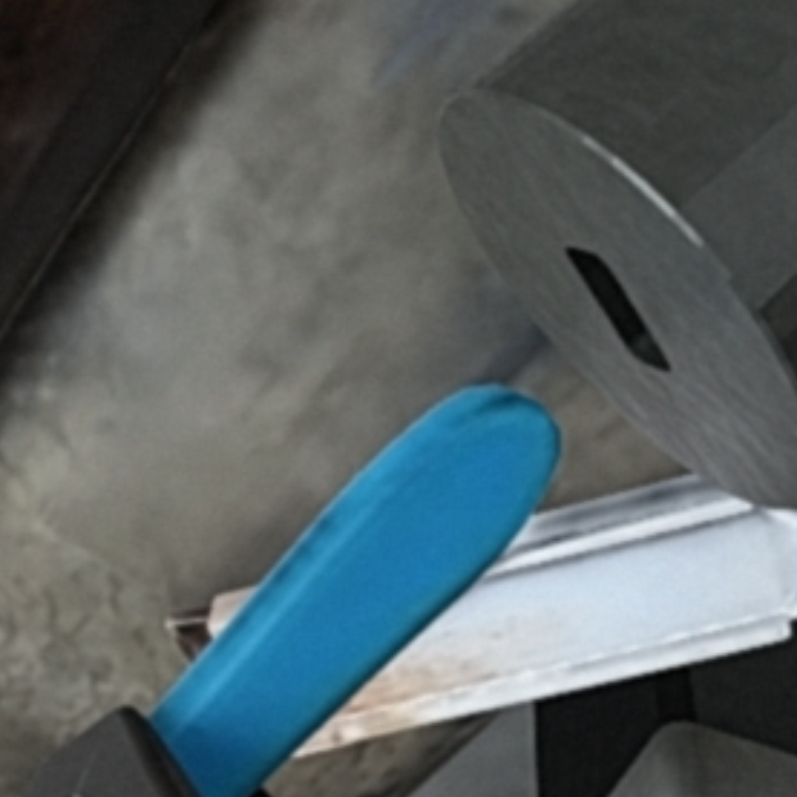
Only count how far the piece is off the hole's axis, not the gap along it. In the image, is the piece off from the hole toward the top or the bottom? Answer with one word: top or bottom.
bottom
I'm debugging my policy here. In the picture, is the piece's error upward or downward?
Downward
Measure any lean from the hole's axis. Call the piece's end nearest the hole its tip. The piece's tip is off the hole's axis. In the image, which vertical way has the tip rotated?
Up
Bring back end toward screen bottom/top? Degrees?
Toward screen top, 5°
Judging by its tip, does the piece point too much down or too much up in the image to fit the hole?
up
